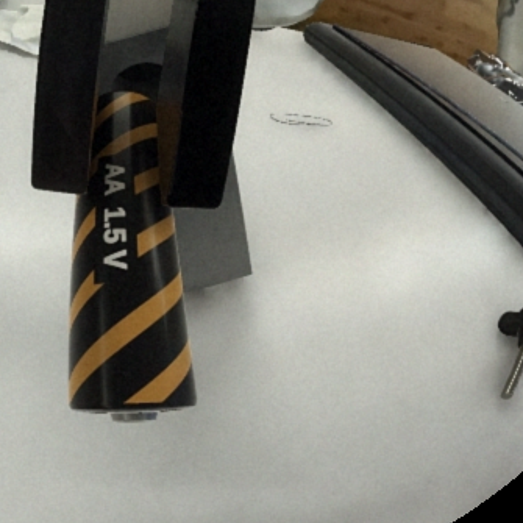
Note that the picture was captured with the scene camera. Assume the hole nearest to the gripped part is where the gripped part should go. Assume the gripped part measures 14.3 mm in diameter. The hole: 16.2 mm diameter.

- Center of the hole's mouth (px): x=145, y=95
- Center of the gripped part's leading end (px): x=122, y=118
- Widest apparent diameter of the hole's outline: 73 px
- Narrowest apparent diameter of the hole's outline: 63 px
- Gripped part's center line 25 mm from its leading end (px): x=124, y=241
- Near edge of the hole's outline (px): x=142, y=62
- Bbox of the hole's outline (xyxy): [109, 62, 182, 126]
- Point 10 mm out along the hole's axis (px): x=150, y=121
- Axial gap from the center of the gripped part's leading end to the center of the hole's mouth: 13.5 mm
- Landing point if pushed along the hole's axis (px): x=121, y=84
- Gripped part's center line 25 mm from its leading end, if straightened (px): x=130, y=222
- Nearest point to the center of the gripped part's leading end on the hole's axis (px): x=151, y=131
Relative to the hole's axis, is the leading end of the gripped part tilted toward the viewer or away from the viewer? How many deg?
Toward, 10°
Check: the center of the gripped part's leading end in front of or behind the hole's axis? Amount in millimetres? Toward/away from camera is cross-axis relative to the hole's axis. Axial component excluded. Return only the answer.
In front, 3.6 mm
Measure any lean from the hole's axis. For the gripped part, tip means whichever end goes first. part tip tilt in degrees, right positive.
3
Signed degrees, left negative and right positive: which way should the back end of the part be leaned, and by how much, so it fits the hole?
+3°
